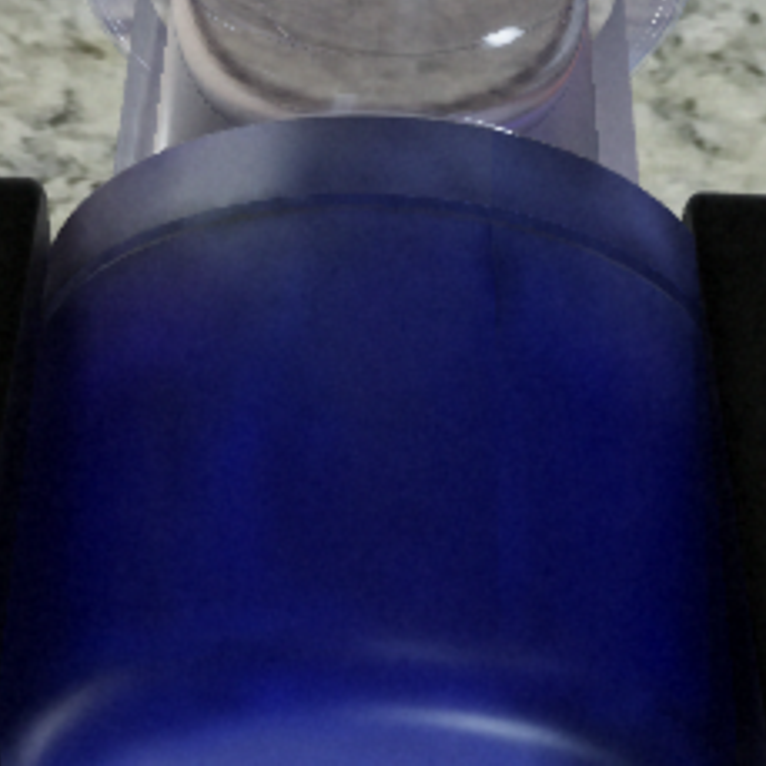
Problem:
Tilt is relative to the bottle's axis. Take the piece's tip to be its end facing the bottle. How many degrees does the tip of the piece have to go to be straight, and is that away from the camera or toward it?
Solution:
4°, away from the camera
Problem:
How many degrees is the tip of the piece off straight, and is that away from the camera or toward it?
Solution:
4°, toward the camera
